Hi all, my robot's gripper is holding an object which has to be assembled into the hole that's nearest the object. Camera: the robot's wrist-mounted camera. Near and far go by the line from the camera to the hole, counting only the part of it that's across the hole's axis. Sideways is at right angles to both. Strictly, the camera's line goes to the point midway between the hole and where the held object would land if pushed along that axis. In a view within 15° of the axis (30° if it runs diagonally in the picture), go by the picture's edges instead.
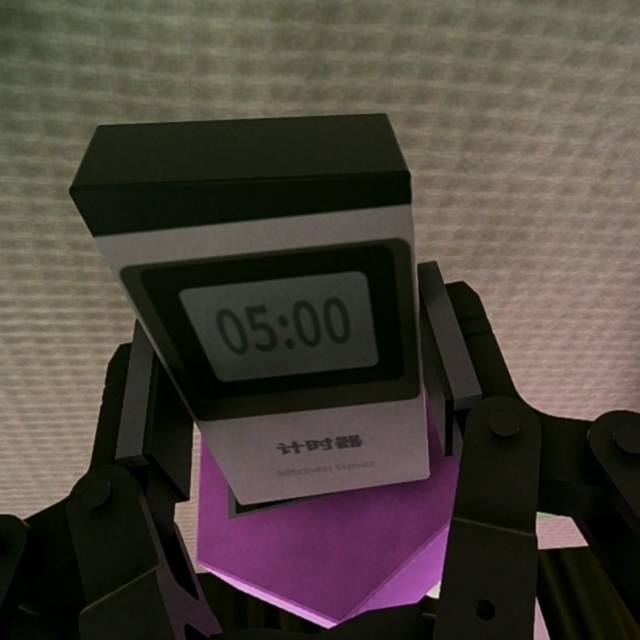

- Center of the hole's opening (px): (321, 454)
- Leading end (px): (330, 459)
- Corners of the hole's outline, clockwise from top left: (234, 440), (403, 395), (420, 469), (235, 514)
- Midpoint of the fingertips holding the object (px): (293, 323)
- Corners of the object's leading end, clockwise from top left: (240, 441), (414, 415), (430, 479), (239, 506)
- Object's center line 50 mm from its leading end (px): (306, 344)
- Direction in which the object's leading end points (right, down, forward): [0.13, 0.70, 0.70]
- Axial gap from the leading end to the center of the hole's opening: 8 mm
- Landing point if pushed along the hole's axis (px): (338, 470)
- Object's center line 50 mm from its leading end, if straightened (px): (265, 367)
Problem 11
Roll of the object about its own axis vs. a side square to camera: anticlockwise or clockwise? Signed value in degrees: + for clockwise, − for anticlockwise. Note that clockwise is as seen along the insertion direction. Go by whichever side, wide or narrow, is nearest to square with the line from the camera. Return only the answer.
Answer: 5
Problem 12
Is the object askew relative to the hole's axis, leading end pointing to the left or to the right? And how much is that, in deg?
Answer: Left, 12 deg
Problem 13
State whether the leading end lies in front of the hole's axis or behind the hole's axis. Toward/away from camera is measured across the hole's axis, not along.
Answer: In front
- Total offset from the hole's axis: 8 mm
